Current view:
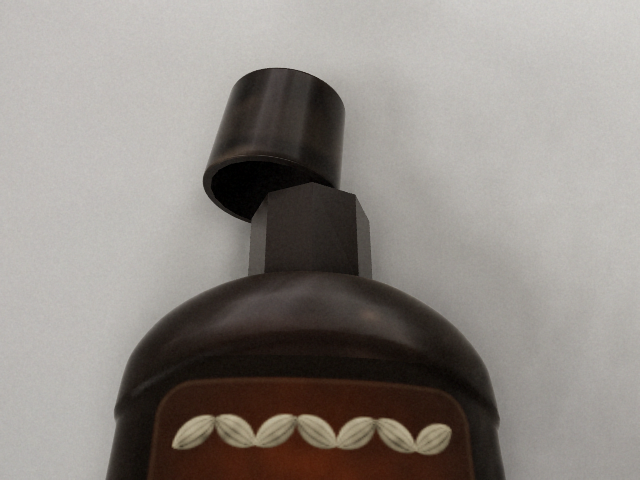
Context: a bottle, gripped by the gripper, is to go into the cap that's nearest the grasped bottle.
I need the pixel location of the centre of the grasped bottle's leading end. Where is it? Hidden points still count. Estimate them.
(310, 219)
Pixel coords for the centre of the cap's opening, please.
(270, 195)
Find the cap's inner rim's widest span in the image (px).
120 px
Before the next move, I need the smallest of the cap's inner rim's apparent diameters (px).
60 px
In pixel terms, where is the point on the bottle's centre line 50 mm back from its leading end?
(309, 437)
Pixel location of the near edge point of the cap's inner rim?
(274, 162)
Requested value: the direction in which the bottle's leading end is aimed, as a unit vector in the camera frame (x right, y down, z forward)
[0.00, -0.82, 0.58]
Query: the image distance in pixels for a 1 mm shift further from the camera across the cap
2.2
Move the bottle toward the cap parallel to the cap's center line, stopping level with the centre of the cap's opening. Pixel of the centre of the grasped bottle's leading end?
(313, 199)
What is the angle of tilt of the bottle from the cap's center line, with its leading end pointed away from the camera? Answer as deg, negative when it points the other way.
8
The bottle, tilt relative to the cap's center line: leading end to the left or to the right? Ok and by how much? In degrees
left, 7°
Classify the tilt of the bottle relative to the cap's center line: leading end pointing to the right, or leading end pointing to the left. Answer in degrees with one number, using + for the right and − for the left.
-7
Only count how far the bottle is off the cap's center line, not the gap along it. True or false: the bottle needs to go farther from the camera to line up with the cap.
True
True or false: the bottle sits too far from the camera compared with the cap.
False
